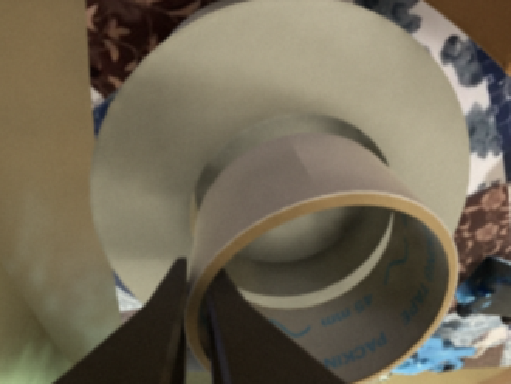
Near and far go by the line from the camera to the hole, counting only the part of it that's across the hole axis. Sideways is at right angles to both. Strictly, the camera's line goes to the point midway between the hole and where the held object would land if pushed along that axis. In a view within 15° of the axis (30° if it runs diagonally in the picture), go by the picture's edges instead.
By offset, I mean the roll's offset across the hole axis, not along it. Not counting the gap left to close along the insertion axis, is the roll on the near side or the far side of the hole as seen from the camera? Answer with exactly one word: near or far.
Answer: far

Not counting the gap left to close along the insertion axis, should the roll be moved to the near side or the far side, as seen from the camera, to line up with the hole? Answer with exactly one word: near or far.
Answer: near
